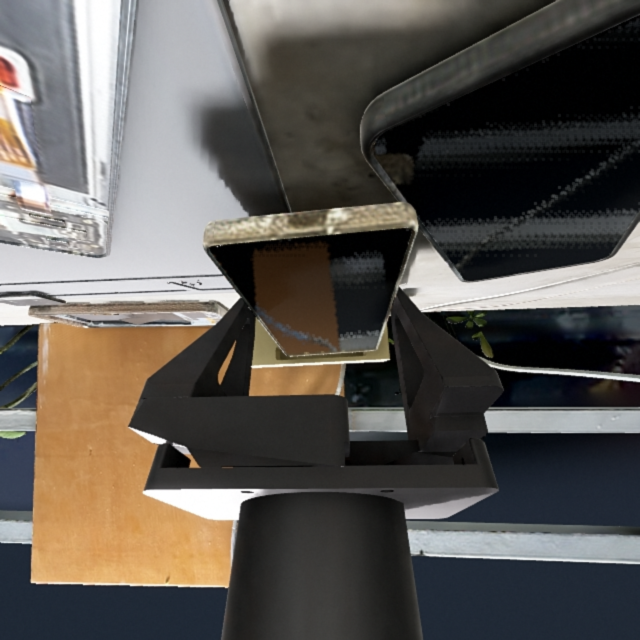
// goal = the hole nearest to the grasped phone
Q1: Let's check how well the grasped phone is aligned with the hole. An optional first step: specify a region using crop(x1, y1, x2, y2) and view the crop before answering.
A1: crop(180, 170, 440, 430)
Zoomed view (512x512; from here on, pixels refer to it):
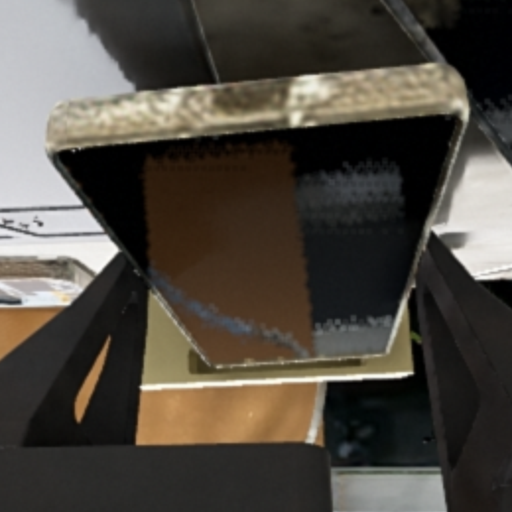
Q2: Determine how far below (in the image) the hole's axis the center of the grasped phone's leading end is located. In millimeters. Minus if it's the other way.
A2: -1.8
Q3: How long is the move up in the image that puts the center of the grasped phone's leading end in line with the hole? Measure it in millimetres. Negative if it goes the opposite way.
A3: -1.8
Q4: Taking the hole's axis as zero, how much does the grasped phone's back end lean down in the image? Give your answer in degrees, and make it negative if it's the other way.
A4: -10
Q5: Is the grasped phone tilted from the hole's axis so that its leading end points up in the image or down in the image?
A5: Down
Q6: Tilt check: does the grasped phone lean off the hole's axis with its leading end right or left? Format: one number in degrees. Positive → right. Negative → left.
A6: 3
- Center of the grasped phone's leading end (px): [297, 350]
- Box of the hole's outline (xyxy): [187, 337, 367, 375]
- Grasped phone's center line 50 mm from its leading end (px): [290, 313]
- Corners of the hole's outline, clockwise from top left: [187, 346], [365, 337], [367, 366], [188, 375]
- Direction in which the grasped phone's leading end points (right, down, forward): [0.08, 0.34, 0.94]
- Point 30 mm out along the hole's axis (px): [274, 350]
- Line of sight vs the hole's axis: 5 deg
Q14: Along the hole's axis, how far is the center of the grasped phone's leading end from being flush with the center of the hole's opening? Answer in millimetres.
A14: Hard to tell when looking along the axis: probably 0 to 18 mm. A look from the side would help.
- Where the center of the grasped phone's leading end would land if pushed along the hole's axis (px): [297, 352]
